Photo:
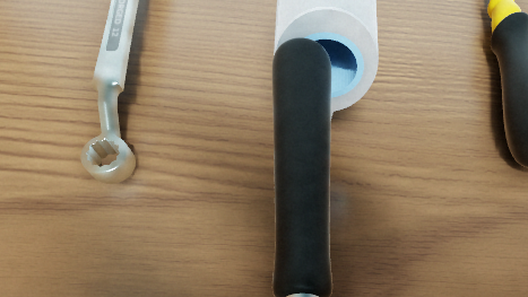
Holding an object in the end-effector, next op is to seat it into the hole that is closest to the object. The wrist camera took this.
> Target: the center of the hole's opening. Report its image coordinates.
(325, 68)
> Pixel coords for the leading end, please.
(302, 57)
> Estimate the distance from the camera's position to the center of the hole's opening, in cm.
14.5 cm
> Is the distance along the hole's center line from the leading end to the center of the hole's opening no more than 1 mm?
Yes
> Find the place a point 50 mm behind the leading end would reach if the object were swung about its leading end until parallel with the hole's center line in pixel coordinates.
(298, 188)
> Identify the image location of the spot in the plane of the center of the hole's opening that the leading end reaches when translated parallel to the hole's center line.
(302, 56)
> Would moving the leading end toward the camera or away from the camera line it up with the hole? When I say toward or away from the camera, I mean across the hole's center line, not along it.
Away
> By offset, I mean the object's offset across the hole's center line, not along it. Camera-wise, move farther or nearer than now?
Farther
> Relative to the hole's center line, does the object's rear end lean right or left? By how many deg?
Right, 1 degree
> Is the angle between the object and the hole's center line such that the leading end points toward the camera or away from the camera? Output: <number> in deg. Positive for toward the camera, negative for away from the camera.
1
